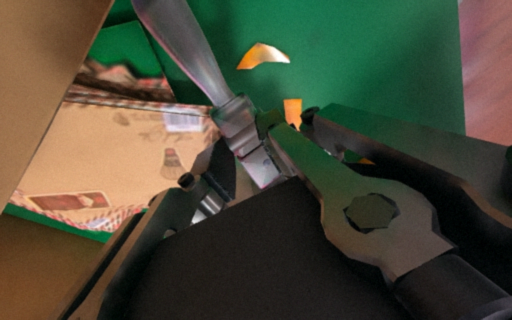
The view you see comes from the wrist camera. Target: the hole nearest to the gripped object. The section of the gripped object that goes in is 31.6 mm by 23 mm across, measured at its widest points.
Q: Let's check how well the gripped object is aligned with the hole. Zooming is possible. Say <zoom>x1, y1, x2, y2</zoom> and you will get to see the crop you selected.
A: <zoom>160, 30, 360, 230</zoom>
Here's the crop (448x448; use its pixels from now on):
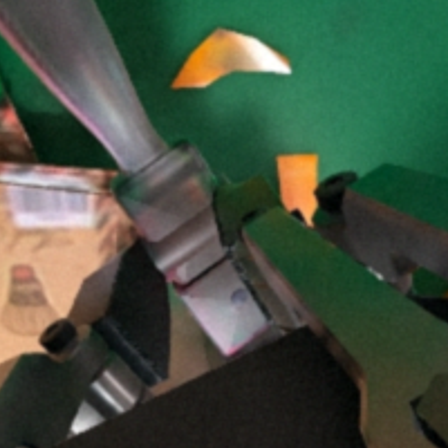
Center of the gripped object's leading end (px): [251, 318]
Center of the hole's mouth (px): [256, 314]
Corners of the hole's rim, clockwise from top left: [208, 314], [289, 270], [314, 314], [219, 363]
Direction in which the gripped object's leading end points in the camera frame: [0.50, 0.71, 0.50]
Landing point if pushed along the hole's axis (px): [253, 320]
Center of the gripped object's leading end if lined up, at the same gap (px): [254, 311]
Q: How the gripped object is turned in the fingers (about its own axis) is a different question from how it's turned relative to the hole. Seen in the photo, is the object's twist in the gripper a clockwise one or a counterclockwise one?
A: It's a counterclockwise twist.
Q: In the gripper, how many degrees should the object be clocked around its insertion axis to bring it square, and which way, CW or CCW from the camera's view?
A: 14° CW
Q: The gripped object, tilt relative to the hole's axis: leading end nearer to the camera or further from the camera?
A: Nearer
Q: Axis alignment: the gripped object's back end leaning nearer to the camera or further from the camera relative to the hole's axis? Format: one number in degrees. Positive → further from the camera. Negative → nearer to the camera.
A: +3
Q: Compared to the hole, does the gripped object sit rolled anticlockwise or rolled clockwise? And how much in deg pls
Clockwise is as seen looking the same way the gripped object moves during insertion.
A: 12 degrees anticlockwise
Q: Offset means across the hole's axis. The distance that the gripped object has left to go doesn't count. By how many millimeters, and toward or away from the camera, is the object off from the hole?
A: 2.2 mm toward the camera.
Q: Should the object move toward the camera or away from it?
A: away
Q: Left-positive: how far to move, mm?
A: -2.3 mm
